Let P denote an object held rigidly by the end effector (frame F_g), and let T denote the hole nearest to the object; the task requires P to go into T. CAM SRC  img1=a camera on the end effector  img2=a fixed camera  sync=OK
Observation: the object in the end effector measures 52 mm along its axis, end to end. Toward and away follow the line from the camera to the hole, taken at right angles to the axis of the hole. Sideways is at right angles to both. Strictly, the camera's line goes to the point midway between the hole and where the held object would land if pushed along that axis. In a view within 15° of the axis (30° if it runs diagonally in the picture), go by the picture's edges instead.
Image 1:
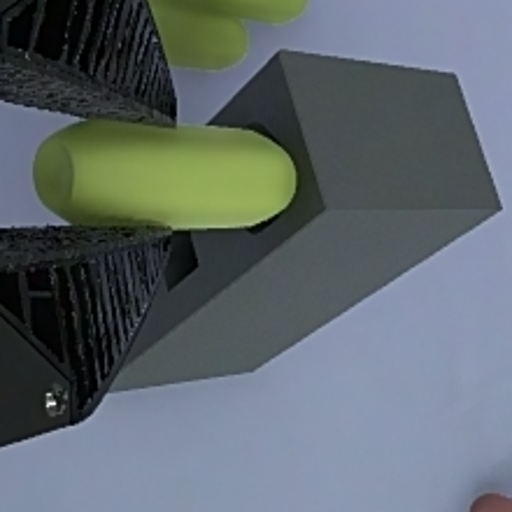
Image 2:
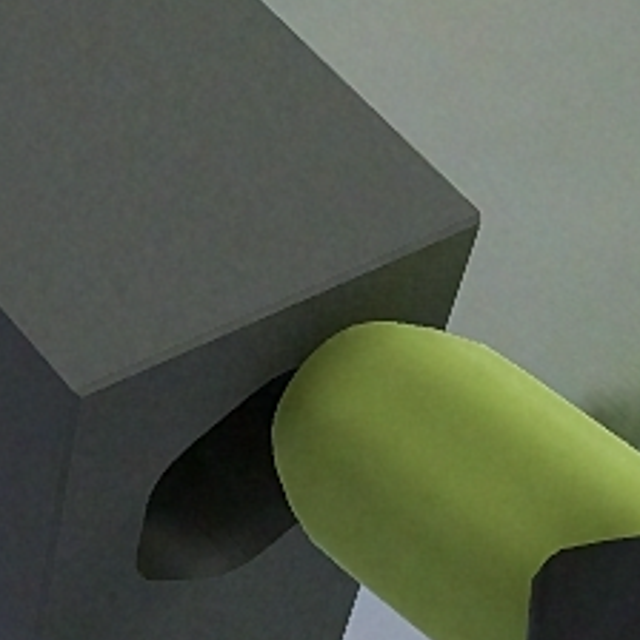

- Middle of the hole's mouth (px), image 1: [254, 178]
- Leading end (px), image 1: [275, 179]
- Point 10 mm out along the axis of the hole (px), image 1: [215, 177]
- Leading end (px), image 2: [330, 392]
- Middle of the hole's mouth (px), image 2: [259, 475]
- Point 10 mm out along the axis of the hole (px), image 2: [333, 557]
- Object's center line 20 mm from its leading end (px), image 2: [510, 529]
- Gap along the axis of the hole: 1 mm
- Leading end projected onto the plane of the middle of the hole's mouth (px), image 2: [323, 384]
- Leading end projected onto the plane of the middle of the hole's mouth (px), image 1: [279, 179]
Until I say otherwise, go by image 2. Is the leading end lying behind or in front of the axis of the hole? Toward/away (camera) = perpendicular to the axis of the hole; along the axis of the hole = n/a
In front
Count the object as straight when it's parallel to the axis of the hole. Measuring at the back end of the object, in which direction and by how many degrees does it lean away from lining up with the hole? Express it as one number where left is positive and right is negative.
-8°
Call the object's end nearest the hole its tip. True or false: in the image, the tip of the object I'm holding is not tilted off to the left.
False
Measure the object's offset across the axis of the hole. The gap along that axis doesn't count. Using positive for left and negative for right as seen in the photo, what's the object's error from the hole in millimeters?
-9 mm
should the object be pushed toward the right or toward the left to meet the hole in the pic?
toward the left
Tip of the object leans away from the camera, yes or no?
Yes
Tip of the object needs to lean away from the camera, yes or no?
No
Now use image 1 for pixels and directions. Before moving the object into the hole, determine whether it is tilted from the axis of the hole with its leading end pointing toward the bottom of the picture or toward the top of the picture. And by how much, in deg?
0°
